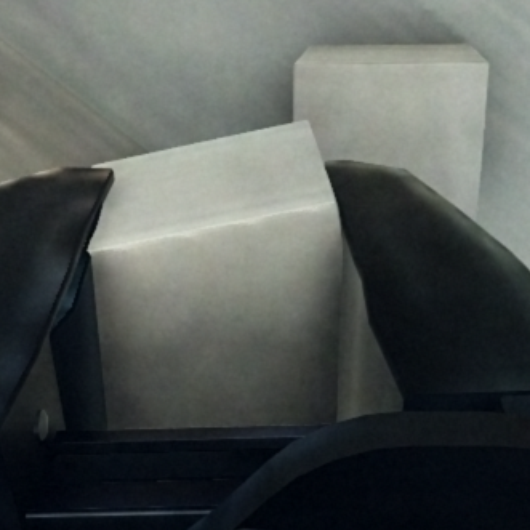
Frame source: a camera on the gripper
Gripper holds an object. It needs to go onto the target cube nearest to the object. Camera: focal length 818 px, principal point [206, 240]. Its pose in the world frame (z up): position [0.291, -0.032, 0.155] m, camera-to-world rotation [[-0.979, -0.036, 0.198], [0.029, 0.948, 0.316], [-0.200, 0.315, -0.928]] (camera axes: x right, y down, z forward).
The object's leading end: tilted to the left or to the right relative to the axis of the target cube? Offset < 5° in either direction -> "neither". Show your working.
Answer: Leading end at [221, 241]
20 mm back along its center line: [222, 314]
If it were straight, that would be at [189, 297]
The difference has a component of 32.0 px to the right
At about 8.76 px/mm, that's 32.0 / 8.76 = 3.7 mm
Its back end leans asin(3.7 / 20) = 11° that way, so its leading end points to the left
=> Left

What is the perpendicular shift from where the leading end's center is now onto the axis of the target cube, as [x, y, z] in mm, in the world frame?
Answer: [-21.3, -6.6, 0.0]

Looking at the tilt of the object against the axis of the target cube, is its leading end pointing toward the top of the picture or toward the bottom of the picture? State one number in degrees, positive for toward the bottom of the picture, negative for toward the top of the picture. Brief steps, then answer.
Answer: Leading end at [221, 241]
20 mm back along its center line: [222, 314]
If it were straight, that would be at [189, 297]
The difference has a component of 16.0 px toward the bottom of the picture
At about 8.21 px/mm, that's 16.0 / 8.21 = 1.9 mm
Its back end leans asin(1.9 / 20) = 5° that way, so its leading end points toward the top of the picture
=> -5

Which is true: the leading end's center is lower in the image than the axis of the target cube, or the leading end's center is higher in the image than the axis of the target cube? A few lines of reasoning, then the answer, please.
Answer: Leading end at [221, 241], target cube at [385, 157]
Gap along the axis ≈ 23.5 mm
Pushed straight on, it lands at [248, 194]
Its miss has a component of 44.5 px toward the bottom of the picture
Scale that way ≈ 6.18 px/mm
Offset = 44.5 / 6.18 = 7.2 mm
=> Lower

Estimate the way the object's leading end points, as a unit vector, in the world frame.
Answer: [0.18, -0.10, -0.98]

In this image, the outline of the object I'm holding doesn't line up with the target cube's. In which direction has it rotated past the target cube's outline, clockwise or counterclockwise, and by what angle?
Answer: Counterclockwise, 11°.

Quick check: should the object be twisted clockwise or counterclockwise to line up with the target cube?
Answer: clockwise

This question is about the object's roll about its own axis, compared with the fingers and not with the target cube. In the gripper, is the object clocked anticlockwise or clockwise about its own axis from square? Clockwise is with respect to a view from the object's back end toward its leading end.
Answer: Anticlockwise

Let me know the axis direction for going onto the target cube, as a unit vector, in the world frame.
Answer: [0.00, 0.00, -1.00]

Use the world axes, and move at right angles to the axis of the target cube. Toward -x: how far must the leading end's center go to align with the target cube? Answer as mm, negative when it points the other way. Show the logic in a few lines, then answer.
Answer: Move to the right ≈ 21.1 mm, along [-1.00, 0.03, 0.00]
Move toward the bottom of the picture ≈ -7.2 mm, along [0.03, 1.00, 0.00]
x: 21.1 × -1.0 + -7.2 × 0.03 = -21.3 mm
=> +21.3

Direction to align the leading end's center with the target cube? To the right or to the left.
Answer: Right

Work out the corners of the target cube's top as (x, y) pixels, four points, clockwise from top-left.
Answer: [292, 62], [490, 61], [475, 248], [291, 242]

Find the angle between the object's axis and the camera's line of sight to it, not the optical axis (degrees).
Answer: 24°

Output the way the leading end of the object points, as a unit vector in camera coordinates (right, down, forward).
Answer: [0.02, -0.41, 0.91]
